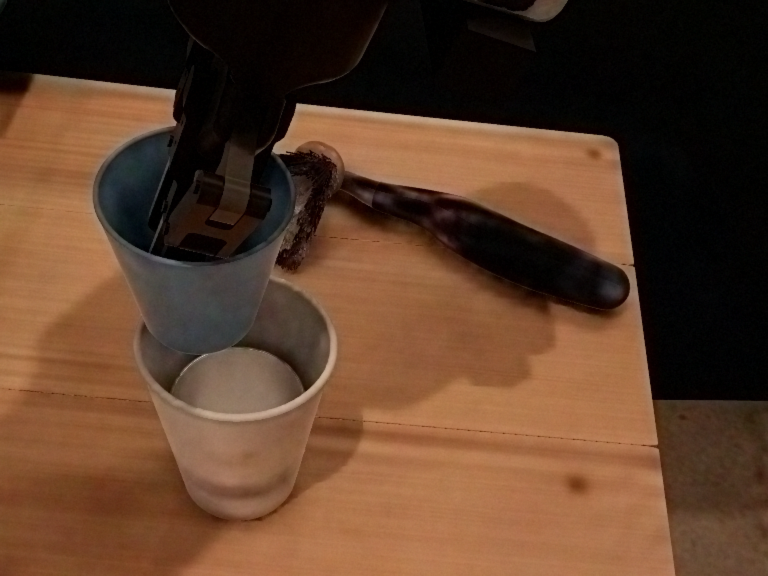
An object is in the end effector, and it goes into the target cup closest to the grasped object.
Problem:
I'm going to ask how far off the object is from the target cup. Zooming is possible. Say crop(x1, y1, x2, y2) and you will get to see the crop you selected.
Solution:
crop(0, 110, 420, 530)
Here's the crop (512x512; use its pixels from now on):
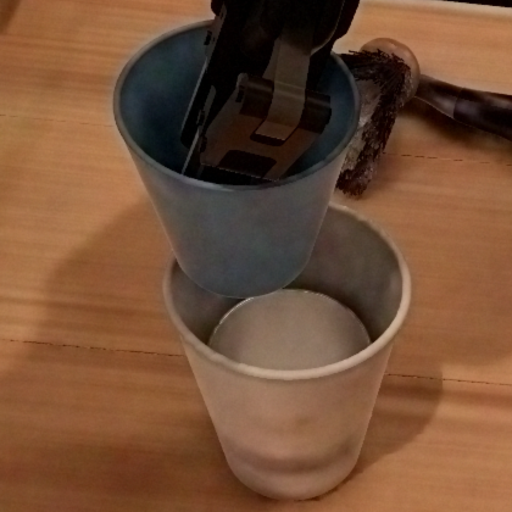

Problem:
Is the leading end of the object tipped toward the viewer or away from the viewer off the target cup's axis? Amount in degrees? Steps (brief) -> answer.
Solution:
If it were straight, the object would be seen about 42° from end-on
It's seen about 39° from end-on
Its tail end leans 42 - 39 = 3° toward the viewer, so its leading end points away from the viewer
Answer: away, 3°

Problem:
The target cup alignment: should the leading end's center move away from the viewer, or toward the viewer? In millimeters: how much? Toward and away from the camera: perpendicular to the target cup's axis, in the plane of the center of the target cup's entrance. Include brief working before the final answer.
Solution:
Leading end at (243, 247), target cup at (288, 280)
Gap along the axis ≈ 6.5 mm
Pushed straight in, it lands at (244, 258)
Its miss has a component of 23.3 px away from the viewer
Scale that way ≈ 1.95 px/mm
Offset = 23.3 / 1.95 = 11.9 mm
Answer: toward, 11.9 mm

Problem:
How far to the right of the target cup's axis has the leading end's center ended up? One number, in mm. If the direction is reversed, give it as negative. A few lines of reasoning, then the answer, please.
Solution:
Leading end at (243, 247), target cup at (288, 280)
Gap along the axis ≈ 6.5 mm
Pushed straight in, it lands at (244, 258)
Its miss has a component of 43.3 px to the left
Scale that way ≈ 2.63 px/mm
Offset = 43.3 / 2.63 = 16.5 mm
Answer: -16.5

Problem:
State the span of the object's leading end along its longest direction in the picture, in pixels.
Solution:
134 px

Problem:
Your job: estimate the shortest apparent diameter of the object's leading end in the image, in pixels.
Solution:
102 px

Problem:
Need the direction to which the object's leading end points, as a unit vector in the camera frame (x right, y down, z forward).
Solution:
[-0.10, 0.65, 0.75]

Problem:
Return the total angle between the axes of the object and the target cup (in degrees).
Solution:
3°
